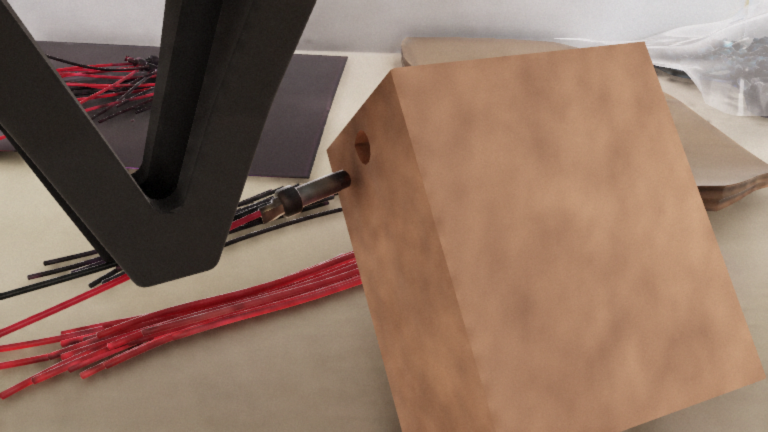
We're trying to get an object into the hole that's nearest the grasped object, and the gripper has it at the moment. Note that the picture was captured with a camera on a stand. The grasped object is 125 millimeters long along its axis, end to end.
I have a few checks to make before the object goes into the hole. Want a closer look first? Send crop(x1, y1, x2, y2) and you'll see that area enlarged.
crop(220, 110, 390, 280)
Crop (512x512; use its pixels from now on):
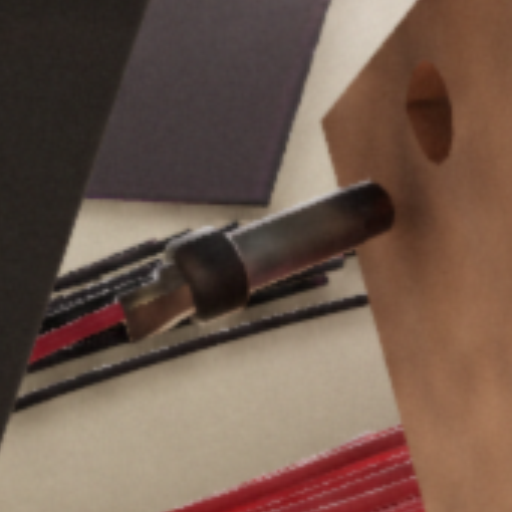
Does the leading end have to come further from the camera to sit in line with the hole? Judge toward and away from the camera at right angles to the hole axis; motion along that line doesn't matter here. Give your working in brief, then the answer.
Leading end at (386, 202), hole at (428, 111)
Gap along the axis ≈ 1.5 mm
Pushed straight in, it lands at (407, 199)
Its miss has a component of 35.0 px further from the camera
Scale that way ≈ 6.01 px/mm
Offset = 35.0 / 6.01 = 5.8 mm
Final answer: no
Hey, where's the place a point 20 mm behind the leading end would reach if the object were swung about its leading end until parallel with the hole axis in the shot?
(86, 252)
